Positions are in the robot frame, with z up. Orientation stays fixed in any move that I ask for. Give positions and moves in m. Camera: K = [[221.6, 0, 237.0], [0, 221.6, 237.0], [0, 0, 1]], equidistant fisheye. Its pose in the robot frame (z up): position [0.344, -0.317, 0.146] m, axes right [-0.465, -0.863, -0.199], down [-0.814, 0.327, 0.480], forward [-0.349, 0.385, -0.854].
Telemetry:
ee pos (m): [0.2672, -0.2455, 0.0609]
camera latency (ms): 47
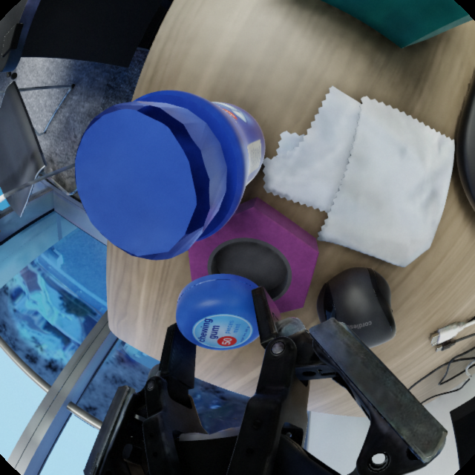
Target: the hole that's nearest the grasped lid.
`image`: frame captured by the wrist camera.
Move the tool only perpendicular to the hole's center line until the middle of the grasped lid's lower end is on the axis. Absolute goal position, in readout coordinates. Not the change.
[0.2610, -0.2550, 0.0609]
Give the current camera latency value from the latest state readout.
47 ms
